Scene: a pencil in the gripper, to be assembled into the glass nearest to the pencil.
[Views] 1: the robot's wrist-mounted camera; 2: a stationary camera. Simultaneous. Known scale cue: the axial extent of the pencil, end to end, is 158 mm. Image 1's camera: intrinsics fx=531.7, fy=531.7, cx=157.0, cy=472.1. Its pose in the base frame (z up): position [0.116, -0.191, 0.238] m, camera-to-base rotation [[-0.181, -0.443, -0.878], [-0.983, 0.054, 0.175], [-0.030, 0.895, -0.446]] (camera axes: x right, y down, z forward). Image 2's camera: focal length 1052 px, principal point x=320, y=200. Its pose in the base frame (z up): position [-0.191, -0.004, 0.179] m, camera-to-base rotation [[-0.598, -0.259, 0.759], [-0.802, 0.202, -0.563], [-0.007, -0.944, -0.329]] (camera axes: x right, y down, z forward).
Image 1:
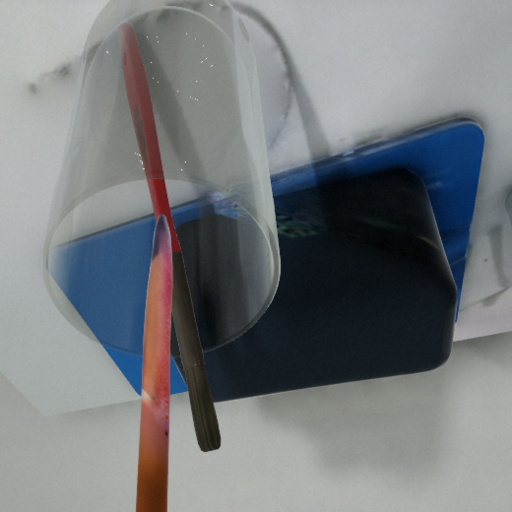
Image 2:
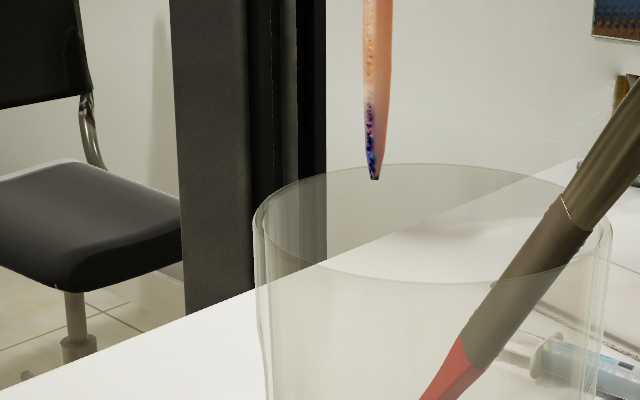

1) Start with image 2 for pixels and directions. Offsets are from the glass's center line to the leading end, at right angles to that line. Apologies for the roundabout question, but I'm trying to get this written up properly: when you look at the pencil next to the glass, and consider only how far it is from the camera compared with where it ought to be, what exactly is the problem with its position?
It's too far from the camera
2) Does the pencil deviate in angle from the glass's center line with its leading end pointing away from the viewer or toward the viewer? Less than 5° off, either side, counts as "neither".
neither
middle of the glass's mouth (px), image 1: x=160, y=284
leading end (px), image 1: x=162, y=216
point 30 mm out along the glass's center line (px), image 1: x=157, y=351
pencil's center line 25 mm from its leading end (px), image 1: x=159, y=277
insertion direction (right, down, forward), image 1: [0.03, -0.89, 0.45]
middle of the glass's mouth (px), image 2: x=430, y=214
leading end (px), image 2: x=374, y=180
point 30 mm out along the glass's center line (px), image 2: x=433, y=89
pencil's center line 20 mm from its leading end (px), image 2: x=376, y=105
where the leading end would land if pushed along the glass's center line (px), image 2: x=374, y=181
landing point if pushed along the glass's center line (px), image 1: x=162, y=215
